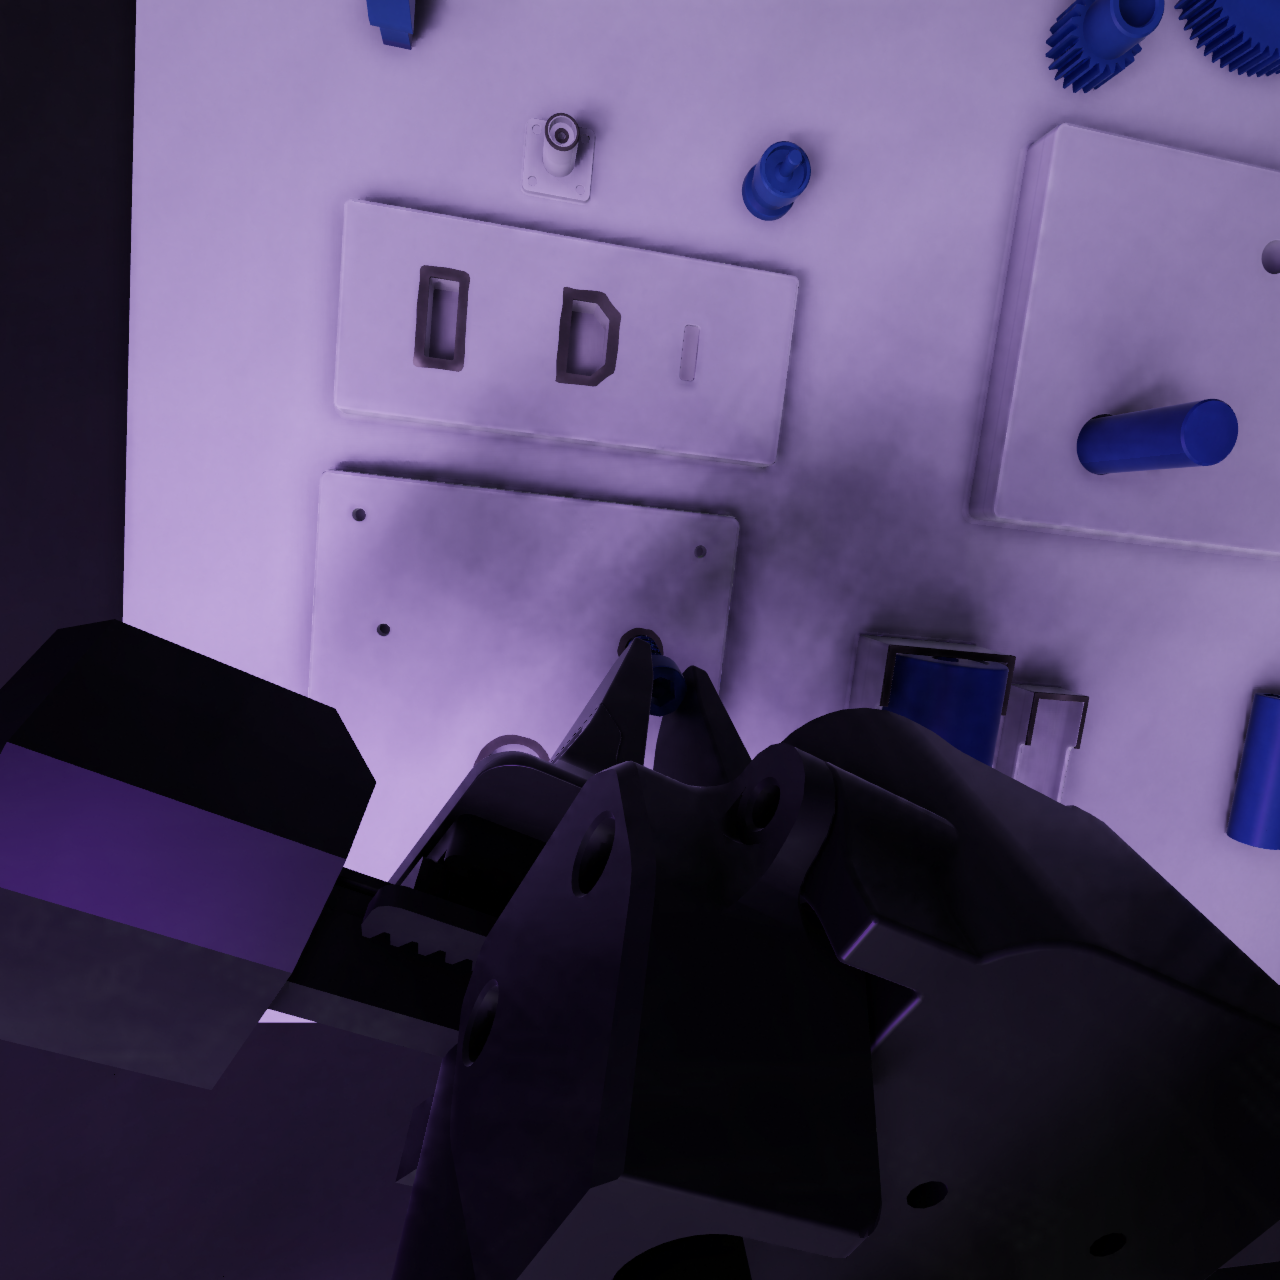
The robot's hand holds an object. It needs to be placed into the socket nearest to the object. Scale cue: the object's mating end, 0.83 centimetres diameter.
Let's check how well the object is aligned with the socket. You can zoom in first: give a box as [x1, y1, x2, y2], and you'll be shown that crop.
[580, 590, 690, 700]
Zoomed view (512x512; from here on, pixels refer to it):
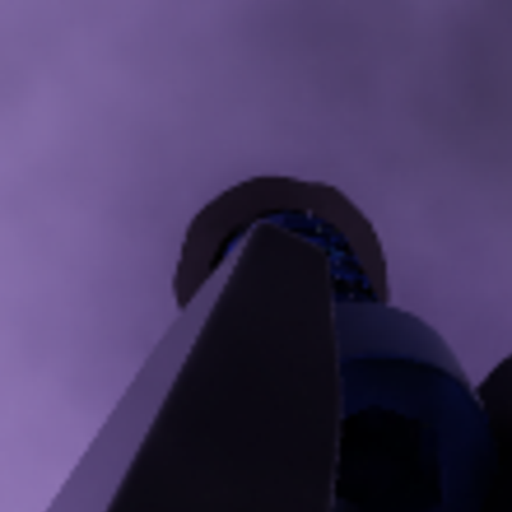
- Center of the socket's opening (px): (281, 281)
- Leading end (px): (286, 276)
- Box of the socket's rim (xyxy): [208, 208, 354, 354]
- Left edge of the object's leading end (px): (214, 277)
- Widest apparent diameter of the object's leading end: 144 px
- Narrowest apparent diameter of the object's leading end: 132 px
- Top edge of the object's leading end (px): (288, 207)
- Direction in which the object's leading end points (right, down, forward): [-0.13, -0.33, 0.94]
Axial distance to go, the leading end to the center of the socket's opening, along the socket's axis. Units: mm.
Can't tell exactly from nearly end-on: probably 0 to 23 mm. A look from the side would help.
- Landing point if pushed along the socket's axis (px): (259, 249)
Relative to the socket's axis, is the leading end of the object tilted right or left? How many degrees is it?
1° right
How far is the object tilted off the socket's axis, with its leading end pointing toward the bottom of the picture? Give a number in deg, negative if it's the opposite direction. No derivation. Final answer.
-11
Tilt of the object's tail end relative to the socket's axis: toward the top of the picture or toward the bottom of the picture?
Down
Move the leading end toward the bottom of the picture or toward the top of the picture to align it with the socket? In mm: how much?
2 mm down
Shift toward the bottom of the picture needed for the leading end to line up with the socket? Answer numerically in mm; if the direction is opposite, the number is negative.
2
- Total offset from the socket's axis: 2 mm
